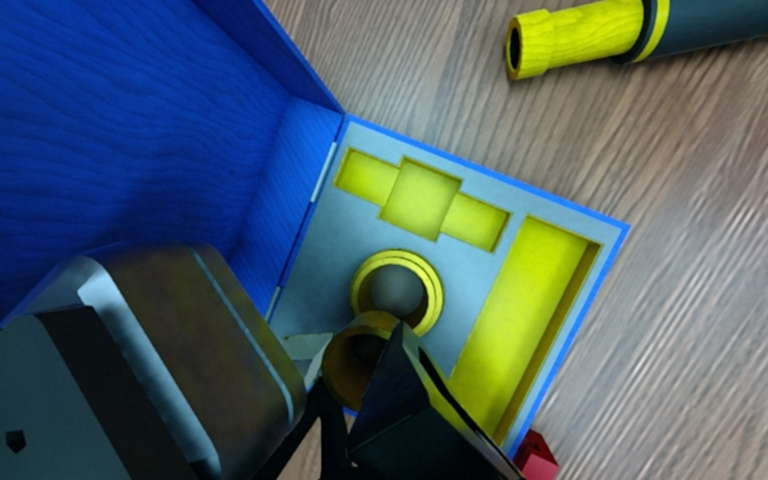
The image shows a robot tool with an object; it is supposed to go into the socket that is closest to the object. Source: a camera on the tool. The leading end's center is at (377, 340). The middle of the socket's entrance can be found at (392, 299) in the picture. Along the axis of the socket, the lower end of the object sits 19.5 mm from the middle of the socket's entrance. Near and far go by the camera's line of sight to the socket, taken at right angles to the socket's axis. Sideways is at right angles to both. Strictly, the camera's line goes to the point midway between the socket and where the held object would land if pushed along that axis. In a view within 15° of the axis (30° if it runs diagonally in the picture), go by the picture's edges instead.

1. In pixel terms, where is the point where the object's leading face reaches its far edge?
(366, 366)
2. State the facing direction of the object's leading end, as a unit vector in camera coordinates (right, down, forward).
[0.13, -0.14, 0.98]
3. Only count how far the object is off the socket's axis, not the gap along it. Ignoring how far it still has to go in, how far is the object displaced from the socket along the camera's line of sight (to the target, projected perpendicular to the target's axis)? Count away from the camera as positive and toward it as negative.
+19.0 mm
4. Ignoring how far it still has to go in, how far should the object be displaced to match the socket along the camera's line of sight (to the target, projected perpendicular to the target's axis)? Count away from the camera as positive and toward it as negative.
-19.0 mm
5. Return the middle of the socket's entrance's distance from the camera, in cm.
18.8 cm
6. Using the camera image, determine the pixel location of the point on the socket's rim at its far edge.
(379, 331)
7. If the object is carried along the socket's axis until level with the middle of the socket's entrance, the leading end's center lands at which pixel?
(382, 328)
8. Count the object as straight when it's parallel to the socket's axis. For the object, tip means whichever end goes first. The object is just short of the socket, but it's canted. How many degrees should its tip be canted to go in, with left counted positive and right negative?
-2°
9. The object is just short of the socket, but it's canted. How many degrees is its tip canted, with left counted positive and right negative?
+2°
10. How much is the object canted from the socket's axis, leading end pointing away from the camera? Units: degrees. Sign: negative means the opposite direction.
-5
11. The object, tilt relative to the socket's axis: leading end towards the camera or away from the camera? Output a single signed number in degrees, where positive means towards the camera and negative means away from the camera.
5
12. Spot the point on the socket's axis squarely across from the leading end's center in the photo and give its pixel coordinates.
(388, 308)
